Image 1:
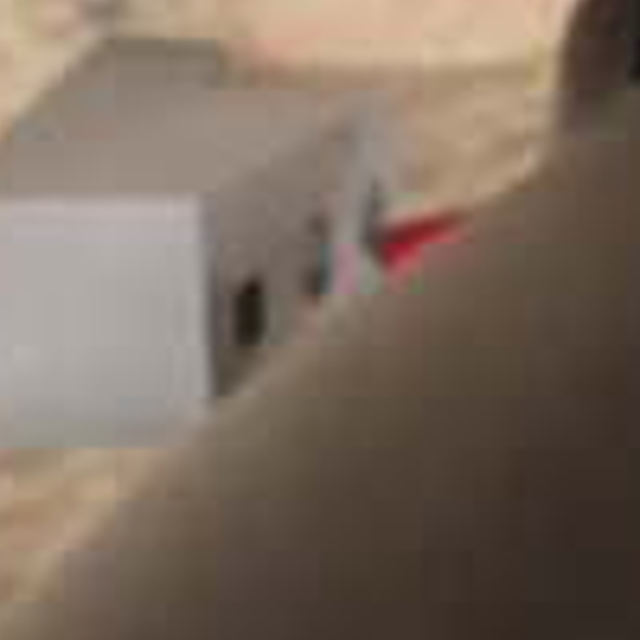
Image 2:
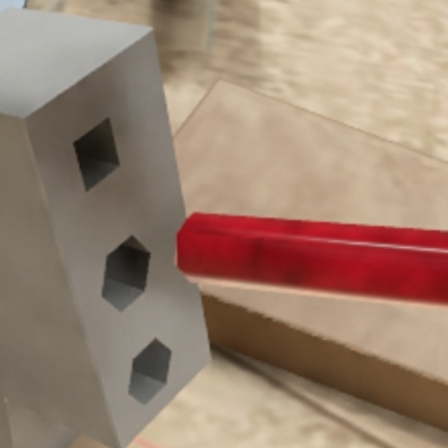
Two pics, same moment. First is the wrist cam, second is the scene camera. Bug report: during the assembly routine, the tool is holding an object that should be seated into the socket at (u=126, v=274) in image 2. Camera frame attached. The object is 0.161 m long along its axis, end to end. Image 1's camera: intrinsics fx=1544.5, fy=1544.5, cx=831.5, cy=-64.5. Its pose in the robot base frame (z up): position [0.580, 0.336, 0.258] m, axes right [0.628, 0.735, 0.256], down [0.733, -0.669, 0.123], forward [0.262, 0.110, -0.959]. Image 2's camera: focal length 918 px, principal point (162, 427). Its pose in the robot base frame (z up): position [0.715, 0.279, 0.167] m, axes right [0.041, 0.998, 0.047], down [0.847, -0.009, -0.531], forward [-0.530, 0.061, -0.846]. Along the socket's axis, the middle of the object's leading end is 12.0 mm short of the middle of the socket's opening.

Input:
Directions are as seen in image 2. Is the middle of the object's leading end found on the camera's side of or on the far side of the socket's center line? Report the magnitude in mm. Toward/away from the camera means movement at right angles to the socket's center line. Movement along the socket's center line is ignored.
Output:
camera's side, 4.4 mm

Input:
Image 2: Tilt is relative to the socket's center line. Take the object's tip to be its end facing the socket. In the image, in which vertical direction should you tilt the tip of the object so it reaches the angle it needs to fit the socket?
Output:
Up

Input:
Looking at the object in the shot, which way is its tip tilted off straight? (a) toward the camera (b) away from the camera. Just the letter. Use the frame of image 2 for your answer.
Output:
a

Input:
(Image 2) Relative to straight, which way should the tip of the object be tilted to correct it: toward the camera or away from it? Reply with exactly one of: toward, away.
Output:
away

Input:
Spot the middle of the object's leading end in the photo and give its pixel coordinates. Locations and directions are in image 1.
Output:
(391, 268)

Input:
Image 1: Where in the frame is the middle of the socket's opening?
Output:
(318, 259)

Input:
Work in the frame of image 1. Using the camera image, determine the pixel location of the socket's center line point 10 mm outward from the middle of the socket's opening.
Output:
(396, 259)

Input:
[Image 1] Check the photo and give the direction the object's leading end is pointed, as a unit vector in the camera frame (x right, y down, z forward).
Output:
[-0.96, 0.25, 0.09]

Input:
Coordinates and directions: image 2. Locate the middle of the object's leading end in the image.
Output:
(185, 247)

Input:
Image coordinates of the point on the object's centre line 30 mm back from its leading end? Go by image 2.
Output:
(398, 267)

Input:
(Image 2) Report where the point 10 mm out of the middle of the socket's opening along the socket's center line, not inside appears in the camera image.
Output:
(177, 291)

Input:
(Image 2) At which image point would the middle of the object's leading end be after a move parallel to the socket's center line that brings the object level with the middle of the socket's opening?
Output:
(121, 228)

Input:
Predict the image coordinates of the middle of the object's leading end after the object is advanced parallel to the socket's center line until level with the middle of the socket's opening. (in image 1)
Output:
(293, 268)

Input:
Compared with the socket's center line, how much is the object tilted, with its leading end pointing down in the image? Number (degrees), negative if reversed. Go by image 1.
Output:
12.7

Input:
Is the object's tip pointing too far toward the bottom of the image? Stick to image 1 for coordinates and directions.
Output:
Yes
